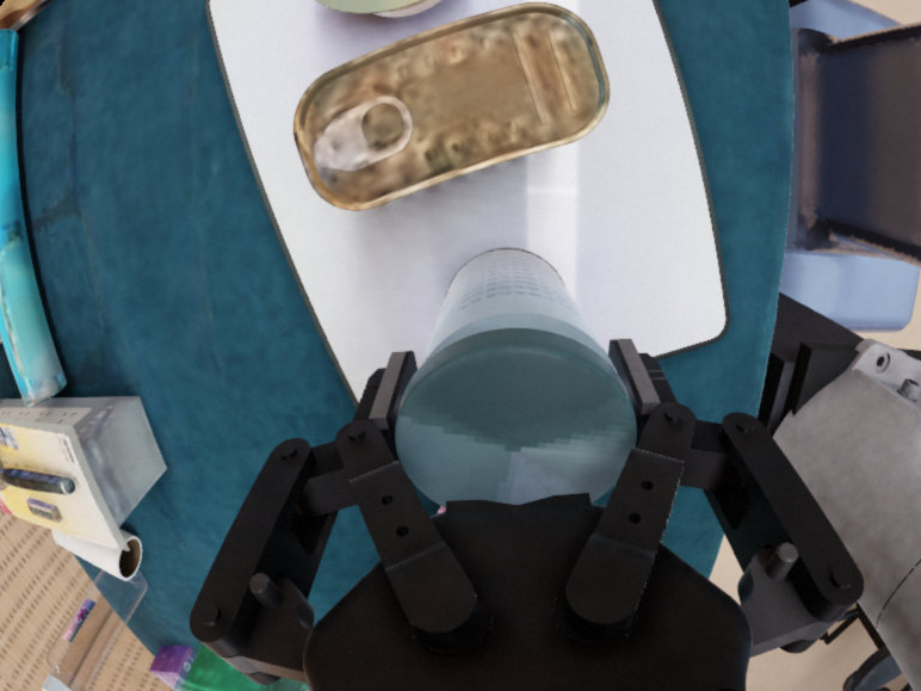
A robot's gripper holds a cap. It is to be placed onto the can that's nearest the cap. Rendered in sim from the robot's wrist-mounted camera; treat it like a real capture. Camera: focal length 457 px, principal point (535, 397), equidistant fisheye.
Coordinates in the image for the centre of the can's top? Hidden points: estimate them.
(518, 416)
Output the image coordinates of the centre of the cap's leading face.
(515, 428)
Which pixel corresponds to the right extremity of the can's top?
(623, 407)
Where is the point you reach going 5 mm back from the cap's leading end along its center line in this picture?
(515, 440)
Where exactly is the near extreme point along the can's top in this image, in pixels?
(510, 312)
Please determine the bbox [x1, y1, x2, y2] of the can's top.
[411, 312, 623, 498]
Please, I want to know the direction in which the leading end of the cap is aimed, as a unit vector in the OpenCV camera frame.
[-0.06, -0.61, 0.79]
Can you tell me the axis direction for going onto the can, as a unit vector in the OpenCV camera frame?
[-0.08, -0.46, 0.89]
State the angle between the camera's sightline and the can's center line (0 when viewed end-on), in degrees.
30
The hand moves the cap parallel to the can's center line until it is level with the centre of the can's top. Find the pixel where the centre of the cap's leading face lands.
(514, 415)
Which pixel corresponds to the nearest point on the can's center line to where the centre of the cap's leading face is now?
(519, 430)
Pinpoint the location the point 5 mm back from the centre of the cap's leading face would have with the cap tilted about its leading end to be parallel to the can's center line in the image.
(516, 438)
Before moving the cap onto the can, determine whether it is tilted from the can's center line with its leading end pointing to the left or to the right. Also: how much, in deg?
2° right
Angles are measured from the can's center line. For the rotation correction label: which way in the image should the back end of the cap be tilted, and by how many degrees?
Right, 2°
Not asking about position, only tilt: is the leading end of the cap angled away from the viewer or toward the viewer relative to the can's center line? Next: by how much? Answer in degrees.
11° toward
